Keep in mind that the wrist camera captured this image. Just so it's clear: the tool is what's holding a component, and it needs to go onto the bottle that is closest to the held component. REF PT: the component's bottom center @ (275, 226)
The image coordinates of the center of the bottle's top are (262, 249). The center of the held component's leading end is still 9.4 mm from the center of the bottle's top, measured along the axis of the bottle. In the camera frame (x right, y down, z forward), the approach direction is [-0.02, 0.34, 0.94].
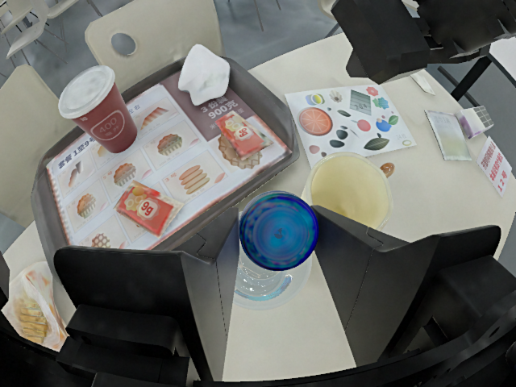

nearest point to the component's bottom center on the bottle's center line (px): (263, 246)
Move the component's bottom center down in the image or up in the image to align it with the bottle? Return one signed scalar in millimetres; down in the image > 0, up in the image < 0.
9
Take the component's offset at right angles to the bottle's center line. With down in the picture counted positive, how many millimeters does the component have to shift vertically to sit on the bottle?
9 mm
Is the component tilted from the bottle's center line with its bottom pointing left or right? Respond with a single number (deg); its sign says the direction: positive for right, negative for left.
-2
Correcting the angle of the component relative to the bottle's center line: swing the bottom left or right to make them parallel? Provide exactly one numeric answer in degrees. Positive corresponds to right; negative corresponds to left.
2
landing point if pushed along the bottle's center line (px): (273, 230)
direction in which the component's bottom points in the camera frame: [-0.06, -0.06, 1.00]
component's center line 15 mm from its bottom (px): (280, 234)
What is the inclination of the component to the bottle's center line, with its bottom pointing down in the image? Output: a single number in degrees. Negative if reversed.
-23
